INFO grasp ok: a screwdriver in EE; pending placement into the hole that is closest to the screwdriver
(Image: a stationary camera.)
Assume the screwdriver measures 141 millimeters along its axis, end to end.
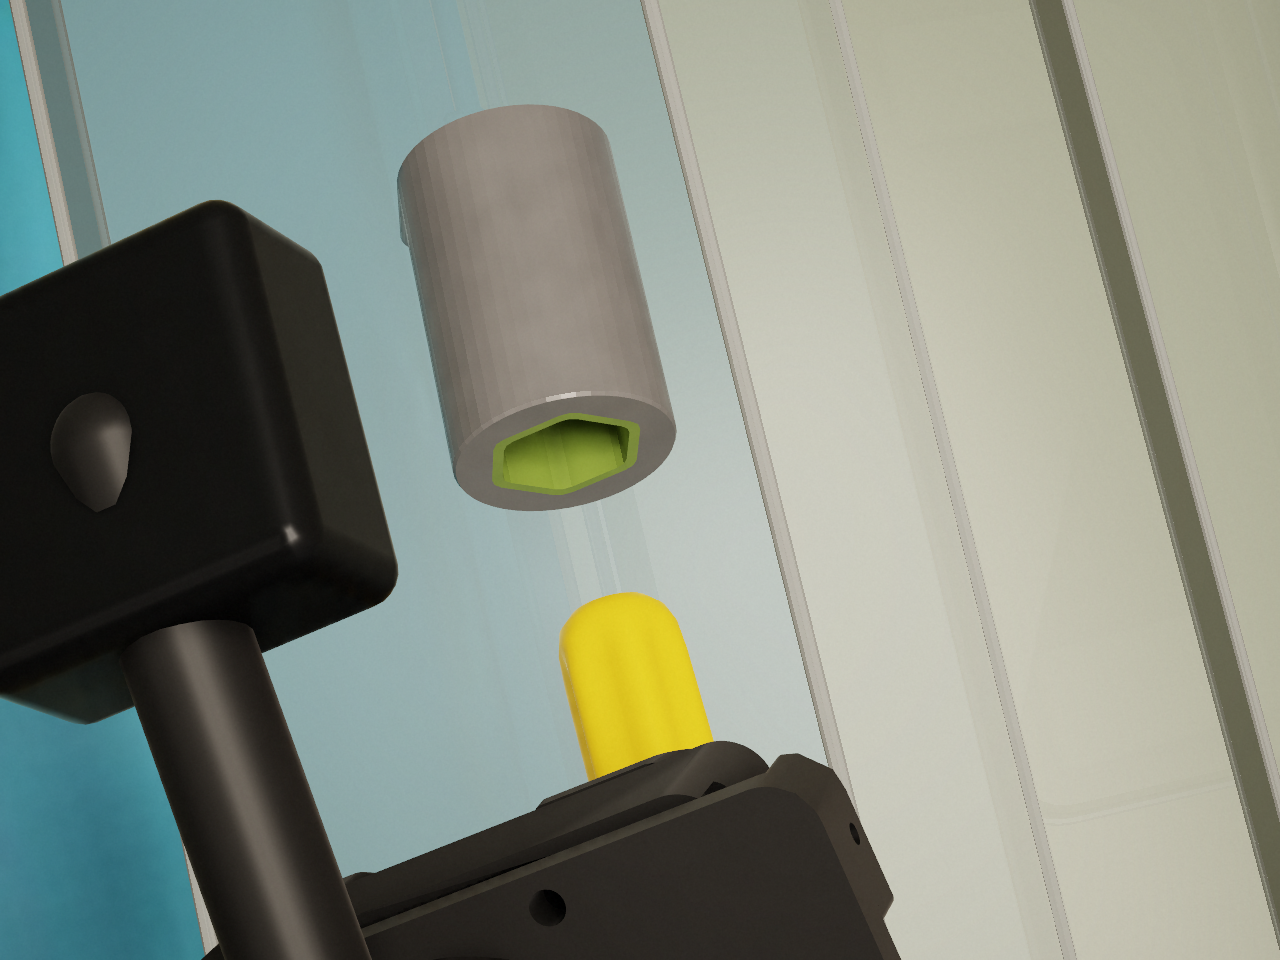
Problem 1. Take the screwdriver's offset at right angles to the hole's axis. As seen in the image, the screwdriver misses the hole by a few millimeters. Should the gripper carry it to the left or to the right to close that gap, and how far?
To the left, 1.4 mm
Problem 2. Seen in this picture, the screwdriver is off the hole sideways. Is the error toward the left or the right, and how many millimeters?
Toward the right, 1.4 mm
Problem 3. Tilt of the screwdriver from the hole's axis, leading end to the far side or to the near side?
near side
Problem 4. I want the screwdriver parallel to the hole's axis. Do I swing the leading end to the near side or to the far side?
far side
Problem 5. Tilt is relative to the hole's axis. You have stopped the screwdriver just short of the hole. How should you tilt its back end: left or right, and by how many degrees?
Left, 3°
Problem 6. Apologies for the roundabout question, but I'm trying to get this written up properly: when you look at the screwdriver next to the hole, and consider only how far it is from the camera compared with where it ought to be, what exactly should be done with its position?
Move it farther from the camera
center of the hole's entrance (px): (565,454)
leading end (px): (608,603)
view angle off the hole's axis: 61 degrees
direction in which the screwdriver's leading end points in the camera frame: [-0.25, -0.89, 0.38]
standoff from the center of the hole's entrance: 25.0 mm
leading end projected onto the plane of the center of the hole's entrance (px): (574,448)
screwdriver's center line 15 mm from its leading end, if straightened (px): (629,700)
